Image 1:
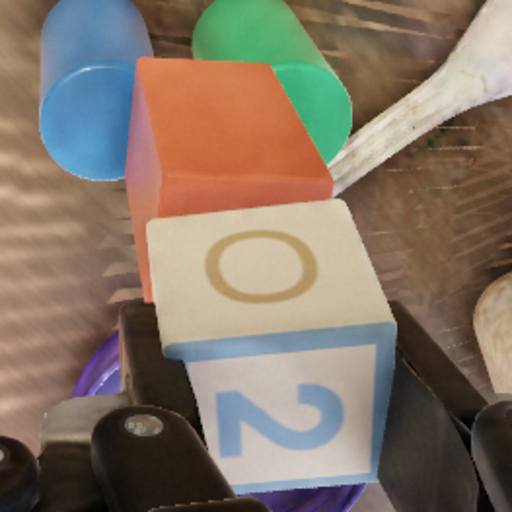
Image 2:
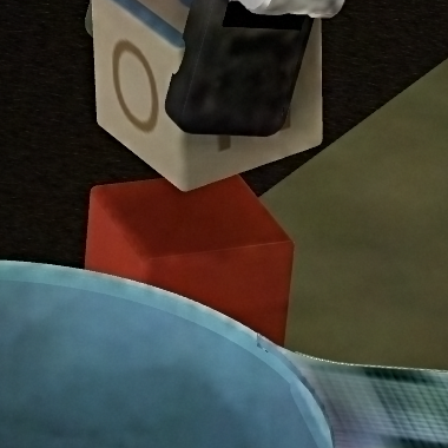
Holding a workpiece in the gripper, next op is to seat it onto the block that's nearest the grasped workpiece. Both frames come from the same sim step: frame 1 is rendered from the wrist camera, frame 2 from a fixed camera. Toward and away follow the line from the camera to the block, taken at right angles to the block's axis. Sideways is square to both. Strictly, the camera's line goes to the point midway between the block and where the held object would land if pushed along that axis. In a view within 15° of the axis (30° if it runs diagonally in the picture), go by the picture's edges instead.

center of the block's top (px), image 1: [238, 251]
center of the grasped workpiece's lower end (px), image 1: [247, 283]
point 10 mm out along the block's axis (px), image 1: [248, 281]
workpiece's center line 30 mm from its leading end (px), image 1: [281, 416]
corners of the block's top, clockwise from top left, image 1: [162, 170], [338, 179], [308, 327], [145, 319]
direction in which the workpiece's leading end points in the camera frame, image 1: [0.02, -0.56, 0.83]
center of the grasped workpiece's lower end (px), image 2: [209, 135]
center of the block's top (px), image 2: [192, 212]
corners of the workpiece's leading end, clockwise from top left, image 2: [94, 125], [234, 78], [325, 146], [182, 196]
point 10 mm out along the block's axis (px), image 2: [196, 164]
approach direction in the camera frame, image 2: [-0.09, 0.89, 0.44]
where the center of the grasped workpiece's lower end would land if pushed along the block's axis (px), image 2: [202, 207]
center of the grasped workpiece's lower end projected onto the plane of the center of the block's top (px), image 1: [232, 238]
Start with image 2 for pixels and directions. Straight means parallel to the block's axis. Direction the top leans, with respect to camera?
Toward the camera.
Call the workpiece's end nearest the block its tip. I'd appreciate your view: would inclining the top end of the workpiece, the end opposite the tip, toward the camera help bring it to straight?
No
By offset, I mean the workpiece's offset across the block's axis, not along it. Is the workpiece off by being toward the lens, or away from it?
Away from the lens, 2.3 mm.
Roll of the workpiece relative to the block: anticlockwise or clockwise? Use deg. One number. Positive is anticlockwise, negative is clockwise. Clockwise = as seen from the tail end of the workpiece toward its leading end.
11
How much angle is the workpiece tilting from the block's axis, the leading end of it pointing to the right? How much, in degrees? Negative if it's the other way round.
6
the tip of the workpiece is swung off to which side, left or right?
right
